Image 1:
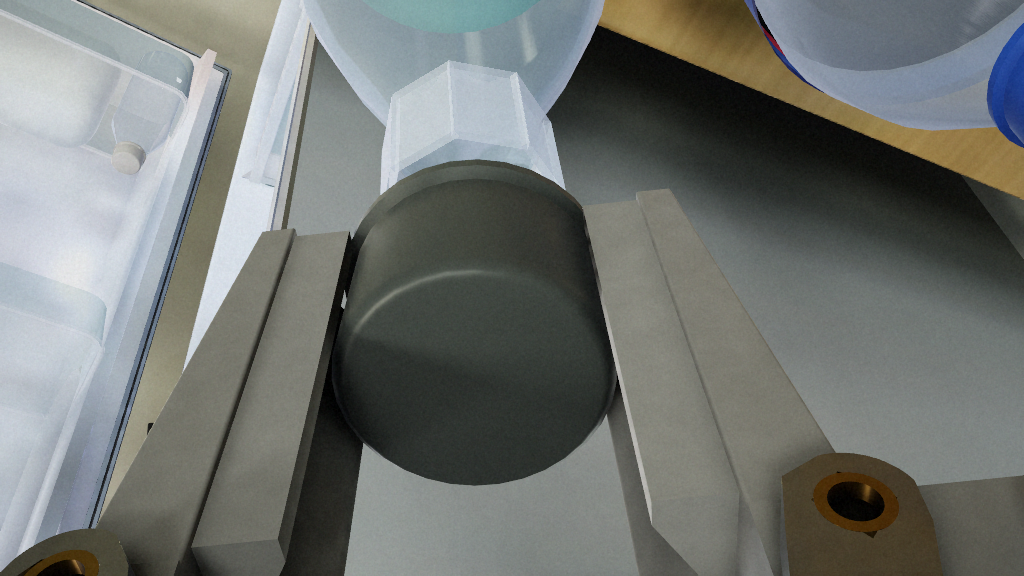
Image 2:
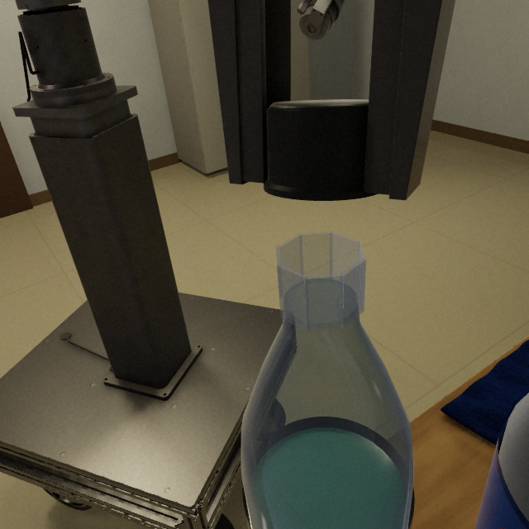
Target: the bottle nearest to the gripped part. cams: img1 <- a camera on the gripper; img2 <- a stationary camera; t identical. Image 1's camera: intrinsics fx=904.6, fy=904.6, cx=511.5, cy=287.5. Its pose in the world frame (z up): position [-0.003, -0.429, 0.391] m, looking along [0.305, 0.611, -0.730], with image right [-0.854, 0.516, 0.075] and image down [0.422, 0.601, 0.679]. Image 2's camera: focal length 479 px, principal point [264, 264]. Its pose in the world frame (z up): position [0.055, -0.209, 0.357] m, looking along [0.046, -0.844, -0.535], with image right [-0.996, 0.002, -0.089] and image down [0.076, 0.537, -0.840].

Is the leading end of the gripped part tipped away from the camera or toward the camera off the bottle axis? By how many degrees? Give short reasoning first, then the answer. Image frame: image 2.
Leading end at [322, 187]
20 mm back along its center line: [324, 122]
If it were straight, that would be at [321, 125]
The difference has a component of 4.1 px away from the camera
At about 0.98 px/mm, that's 4.1 / 0.98 = 4.2 mm
Its back end leans asin(4.2 / 20) = 12° that way, so its leading end points toward the camera
Final answer: Toward, 12°
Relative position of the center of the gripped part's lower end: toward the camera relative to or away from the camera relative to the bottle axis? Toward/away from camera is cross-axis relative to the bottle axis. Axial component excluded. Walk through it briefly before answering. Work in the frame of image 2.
Image 2: leading end at [322, 187], bottle at [319, 252]
Image 1: leading end at [477, 280], bottle at [472, 209]
Let g be the gap along the axis, d the offset away from image 2's camera, and s the offset to the right in image 2
s ≈ 1.6 mm
In image 2 it looks 20.8 mm out along the axis: 0.85 g + 0.52 d = 20.8
In image 1 it looks 10.3 mm out along the axis: 0.62 g - 0.72 d - 0.33 s = 10.3
Solving: g = 22.1 mm, d = 4.0 mm
Final answer: Away
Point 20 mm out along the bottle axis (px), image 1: [478, 291]
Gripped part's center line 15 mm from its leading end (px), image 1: [475, 338]
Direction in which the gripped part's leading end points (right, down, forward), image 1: [-0.02, -0.51, 0.86]
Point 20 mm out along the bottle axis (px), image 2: [318, 198]
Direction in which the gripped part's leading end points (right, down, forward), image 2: [0.03, 0.94, 0.35]
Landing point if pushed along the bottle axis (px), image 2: [324, 246]
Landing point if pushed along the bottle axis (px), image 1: [470, 189]
